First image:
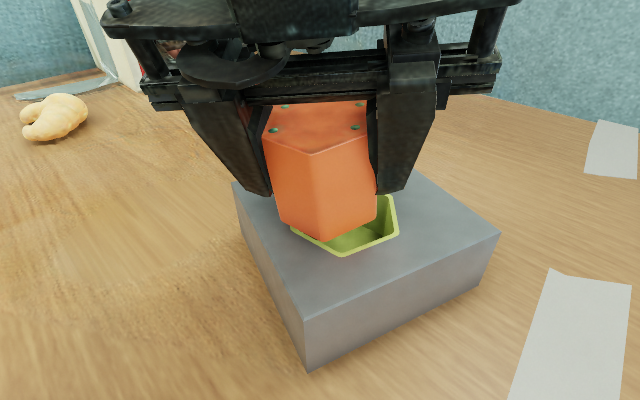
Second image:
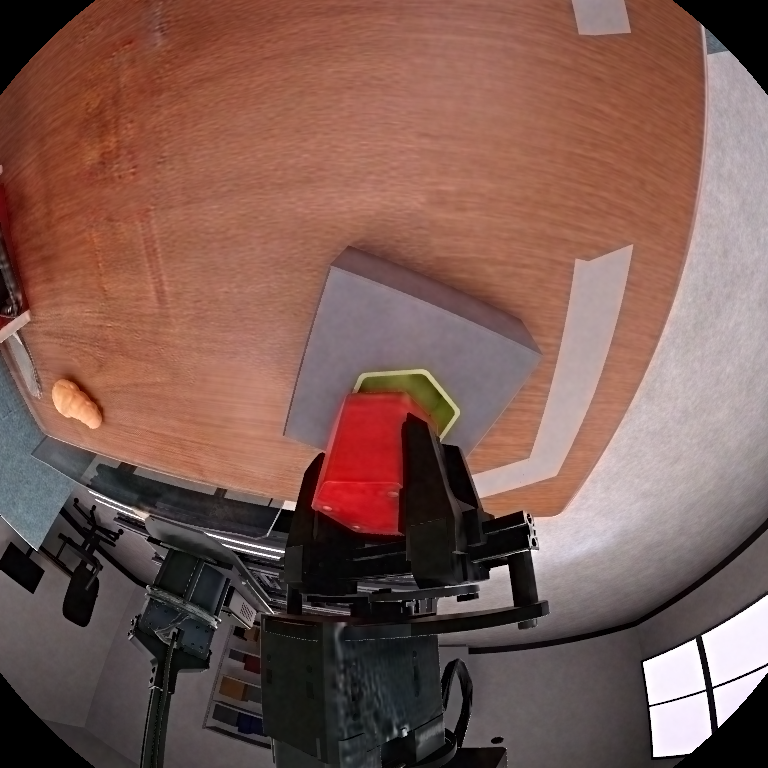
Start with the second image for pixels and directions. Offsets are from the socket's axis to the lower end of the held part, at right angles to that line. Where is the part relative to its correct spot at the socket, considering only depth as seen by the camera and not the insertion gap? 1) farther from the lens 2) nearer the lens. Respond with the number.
1

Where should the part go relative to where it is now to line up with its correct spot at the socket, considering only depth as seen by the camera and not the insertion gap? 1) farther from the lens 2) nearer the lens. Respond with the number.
2

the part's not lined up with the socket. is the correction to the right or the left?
to the right

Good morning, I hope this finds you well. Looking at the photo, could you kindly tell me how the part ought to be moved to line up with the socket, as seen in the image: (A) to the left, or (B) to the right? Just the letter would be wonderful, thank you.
B

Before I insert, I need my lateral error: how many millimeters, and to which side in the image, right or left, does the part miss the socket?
6 mm, left

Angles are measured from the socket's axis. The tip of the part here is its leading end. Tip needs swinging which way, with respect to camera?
Away from the camera.
